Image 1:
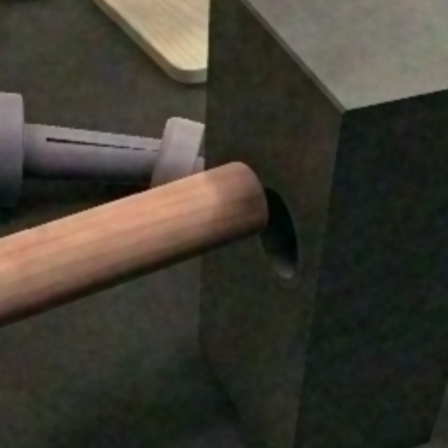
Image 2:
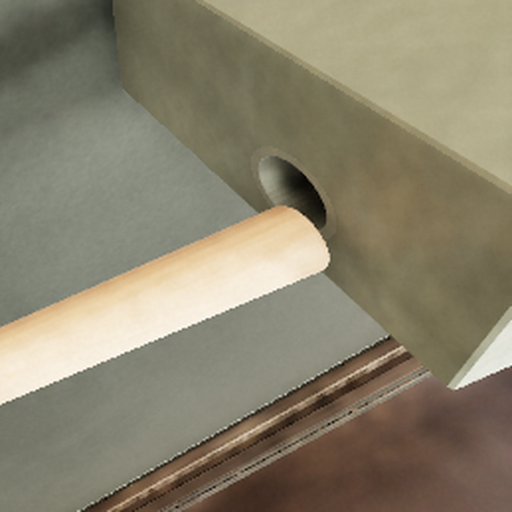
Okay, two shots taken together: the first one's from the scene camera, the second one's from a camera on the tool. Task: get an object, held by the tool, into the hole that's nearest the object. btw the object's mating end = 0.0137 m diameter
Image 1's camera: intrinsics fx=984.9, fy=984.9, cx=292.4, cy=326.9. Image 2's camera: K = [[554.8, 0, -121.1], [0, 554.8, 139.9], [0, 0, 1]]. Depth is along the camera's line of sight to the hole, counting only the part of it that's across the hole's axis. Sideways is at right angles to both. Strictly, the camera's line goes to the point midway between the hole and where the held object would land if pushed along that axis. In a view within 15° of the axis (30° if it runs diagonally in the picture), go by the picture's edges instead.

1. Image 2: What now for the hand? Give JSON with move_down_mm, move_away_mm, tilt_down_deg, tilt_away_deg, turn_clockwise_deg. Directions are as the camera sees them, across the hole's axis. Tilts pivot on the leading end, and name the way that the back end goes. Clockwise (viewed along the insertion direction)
{"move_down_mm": -8.2, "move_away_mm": 4.9, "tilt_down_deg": 1, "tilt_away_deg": -5, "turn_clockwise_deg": 0}
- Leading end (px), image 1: (253, 196)
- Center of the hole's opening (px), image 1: (276, 233)
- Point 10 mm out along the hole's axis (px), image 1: (227, 245)
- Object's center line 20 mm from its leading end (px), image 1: (152, 231)
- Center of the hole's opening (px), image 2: (290, 192)
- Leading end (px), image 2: (306, 234)
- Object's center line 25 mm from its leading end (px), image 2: (183, 286)
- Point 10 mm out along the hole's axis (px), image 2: (245, 213)
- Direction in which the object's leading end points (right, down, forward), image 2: [0.88, -0.45, -0.15]
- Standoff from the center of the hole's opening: 5 mm
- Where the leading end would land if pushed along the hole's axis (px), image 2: (330, 223)
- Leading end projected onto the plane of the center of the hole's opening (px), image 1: (278, 190)
